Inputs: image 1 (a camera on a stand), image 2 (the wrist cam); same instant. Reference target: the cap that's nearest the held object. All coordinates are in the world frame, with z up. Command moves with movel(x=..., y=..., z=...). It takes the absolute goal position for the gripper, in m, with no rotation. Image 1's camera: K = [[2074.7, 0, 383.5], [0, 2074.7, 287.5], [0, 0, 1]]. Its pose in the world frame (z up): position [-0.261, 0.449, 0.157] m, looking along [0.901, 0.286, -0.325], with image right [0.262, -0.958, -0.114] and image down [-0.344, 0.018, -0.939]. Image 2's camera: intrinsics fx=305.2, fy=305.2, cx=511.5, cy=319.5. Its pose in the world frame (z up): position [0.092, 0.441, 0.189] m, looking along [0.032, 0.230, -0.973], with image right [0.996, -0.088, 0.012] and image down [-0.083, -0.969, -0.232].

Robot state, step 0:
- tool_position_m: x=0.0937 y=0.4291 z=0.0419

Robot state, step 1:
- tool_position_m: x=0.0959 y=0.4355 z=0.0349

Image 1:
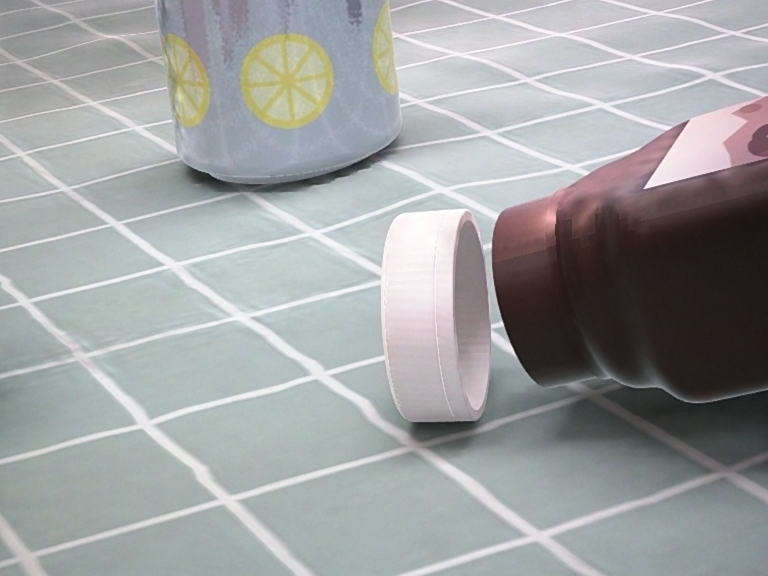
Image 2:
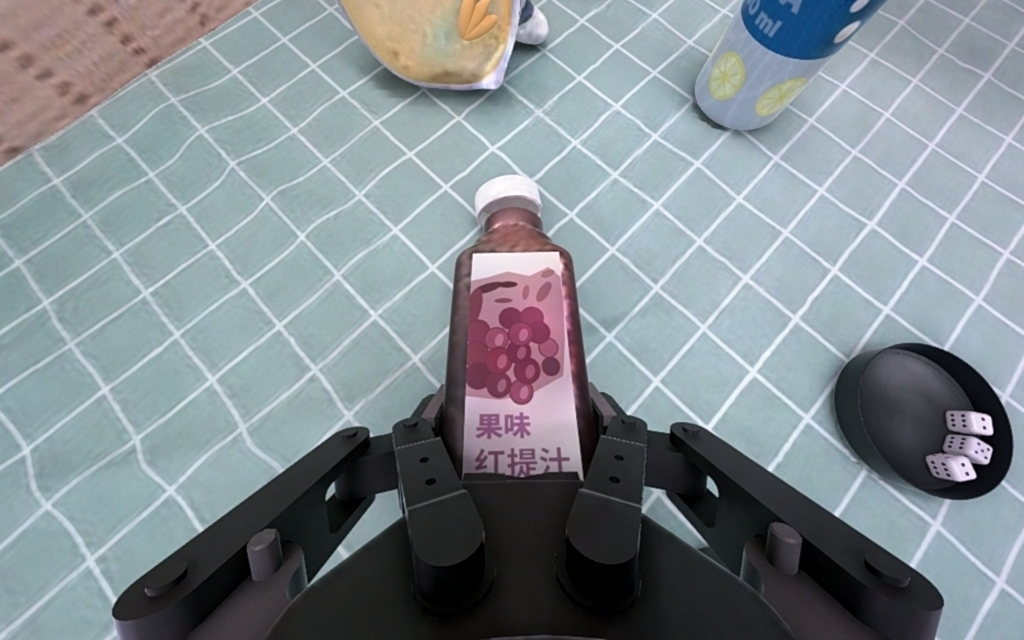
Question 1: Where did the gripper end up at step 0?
x=0.0937 y=0.4291 z=0.0419
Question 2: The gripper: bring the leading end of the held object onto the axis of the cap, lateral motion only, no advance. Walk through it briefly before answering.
Now at x=0.0959 y=0.4355 z=0.0349
Move by x=-0.0004 y=0.0000 z=-0.0030
x: 0.0959 - 0.0004 = 0.0955
y: 0.4355 + 0.0000 = 0.4355
z: 0.0349 - 0.0030 = 0.0319
Final answer: movel(x=0.0955, y=0.4355, z=0.0319)
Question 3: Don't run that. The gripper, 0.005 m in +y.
movel(x=0.0959, y=0.4405, z=0.0349)
